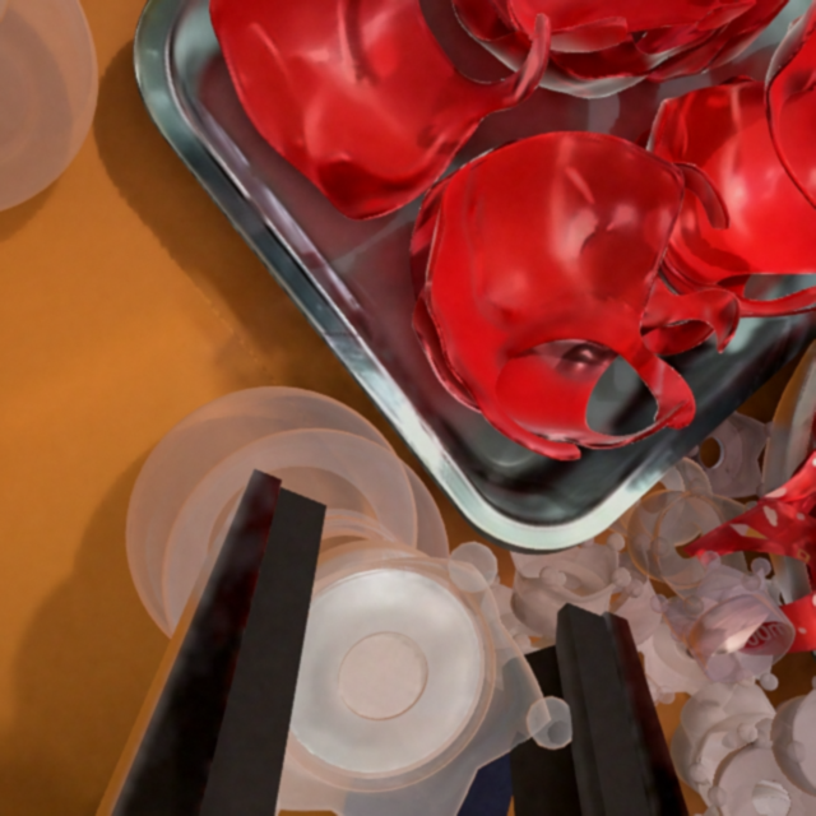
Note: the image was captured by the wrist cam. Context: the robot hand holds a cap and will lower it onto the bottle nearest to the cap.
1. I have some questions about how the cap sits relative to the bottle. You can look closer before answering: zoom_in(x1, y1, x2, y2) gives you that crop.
zoom_in(110, 386, 540, 816)
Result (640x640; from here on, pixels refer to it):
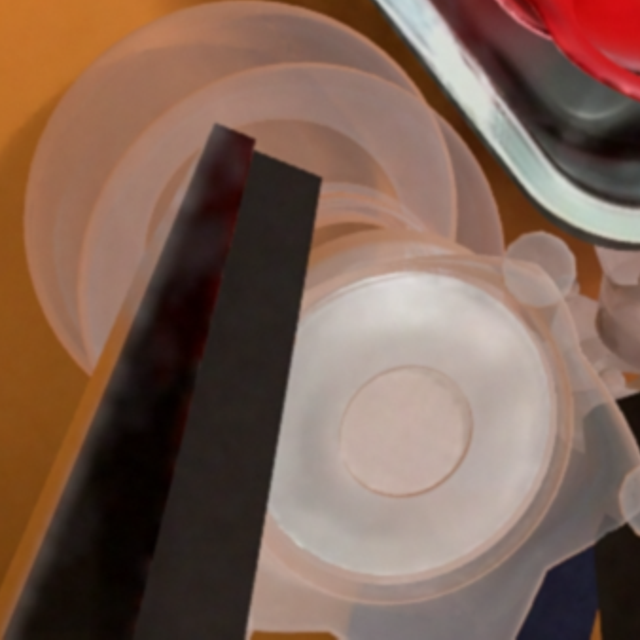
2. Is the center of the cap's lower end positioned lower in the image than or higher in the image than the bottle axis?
higher
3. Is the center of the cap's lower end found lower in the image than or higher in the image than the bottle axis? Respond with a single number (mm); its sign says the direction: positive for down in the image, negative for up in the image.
-1.5
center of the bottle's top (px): (344, 332)
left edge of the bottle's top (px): (217, 343)
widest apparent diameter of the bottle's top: 256 px
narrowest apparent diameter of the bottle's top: 233 px
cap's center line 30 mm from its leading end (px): (435, 496)
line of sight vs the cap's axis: 23 deg
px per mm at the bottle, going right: 6.7
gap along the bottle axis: 28.6 mm
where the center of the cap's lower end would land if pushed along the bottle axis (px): (335, 322)
